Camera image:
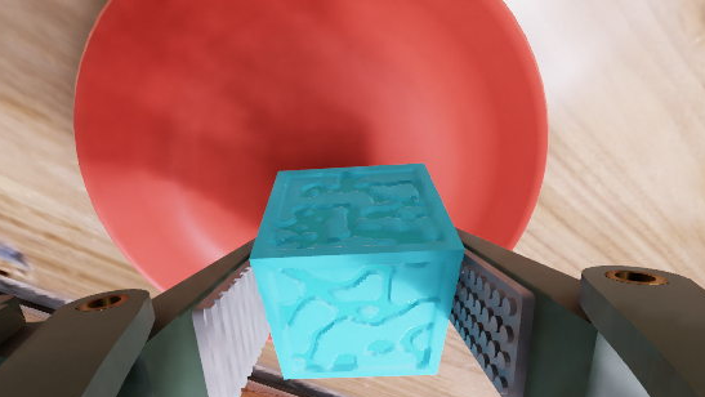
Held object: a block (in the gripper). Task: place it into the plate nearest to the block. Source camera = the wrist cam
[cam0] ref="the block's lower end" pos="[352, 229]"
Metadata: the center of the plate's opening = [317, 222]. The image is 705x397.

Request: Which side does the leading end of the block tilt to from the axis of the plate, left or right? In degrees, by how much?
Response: right, 1.2°

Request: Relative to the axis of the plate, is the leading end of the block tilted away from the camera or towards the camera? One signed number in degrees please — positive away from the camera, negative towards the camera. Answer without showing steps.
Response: 2.7

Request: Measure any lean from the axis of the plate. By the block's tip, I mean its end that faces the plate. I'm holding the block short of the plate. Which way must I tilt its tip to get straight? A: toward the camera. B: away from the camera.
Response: A

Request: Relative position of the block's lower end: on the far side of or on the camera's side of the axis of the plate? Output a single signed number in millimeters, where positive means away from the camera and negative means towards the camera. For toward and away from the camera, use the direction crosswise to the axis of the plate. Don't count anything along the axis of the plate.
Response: 0.6
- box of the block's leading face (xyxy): [278, 162, 424, 280]
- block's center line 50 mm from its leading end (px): [357, 326]
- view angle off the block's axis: 32.5°
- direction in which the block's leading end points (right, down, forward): [0.01, -0.65, 0.76]
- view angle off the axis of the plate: 34.1°
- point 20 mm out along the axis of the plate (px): [315, 254]
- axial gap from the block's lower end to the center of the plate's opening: 4.3 mm
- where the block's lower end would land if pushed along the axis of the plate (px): [352, 222]
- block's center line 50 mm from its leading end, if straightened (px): [361, 331]
